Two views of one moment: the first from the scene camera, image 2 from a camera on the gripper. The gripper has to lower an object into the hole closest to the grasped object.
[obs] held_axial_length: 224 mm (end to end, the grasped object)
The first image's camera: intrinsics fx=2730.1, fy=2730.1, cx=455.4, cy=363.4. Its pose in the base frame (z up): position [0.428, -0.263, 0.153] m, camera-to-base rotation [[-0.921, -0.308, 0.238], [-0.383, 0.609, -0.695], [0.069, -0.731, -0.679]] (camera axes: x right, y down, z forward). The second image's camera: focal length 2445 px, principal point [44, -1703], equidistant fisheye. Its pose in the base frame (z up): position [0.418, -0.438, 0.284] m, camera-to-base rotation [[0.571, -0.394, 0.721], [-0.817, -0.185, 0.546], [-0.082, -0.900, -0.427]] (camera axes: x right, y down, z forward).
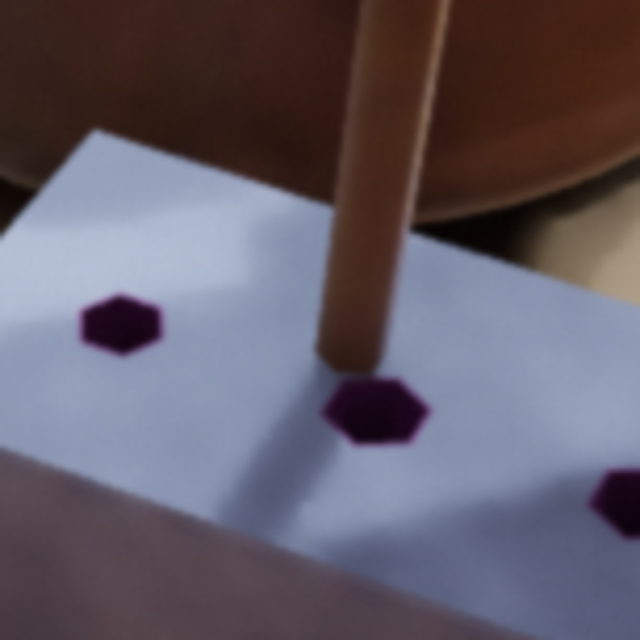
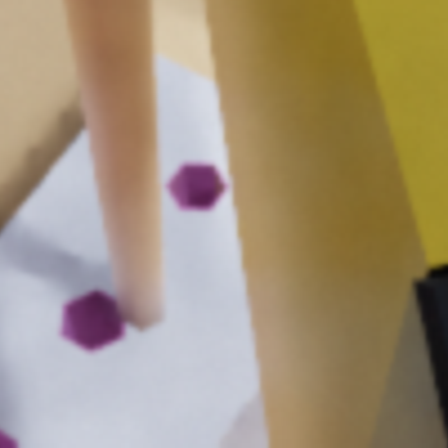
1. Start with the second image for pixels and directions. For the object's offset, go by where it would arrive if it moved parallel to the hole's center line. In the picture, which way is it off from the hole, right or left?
right
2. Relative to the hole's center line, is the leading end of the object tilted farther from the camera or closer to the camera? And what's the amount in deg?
farther, 5 degrees
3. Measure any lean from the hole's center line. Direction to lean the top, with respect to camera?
Away from the camera.
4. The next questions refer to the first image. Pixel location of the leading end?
[351, 352]
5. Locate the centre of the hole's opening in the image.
[376, 411]
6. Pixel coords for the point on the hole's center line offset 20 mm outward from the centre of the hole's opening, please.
[393, 166]
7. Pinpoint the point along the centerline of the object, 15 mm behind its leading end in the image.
[379, 167]
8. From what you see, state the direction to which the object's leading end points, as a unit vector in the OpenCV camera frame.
[-0.14, 0.76, 0.64]
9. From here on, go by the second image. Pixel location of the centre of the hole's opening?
[93, 321]
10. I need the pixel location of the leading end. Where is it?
[142, 310]
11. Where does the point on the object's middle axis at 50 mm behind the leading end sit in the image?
[129, 184]
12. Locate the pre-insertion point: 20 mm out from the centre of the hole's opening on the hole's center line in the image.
[79, 262]
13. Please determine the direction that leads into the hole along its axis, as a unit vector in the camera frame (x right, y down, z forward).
[0.08, 0.90, 0.43]
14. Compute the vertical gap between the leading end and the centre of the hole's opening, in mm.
1 mm
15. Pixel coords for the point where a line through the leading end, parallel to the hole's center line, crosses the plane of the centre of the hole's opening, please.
[143, 312]
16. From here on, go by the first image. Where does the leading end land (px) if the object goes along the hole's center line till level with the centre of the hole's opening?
[350, 362]
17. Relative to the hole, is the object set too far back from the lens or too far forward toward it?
Too far back from the lens, 4 mm.
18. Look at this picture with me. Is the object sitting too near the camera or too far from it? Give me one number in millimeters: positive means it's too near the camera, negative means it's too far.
-4 mm
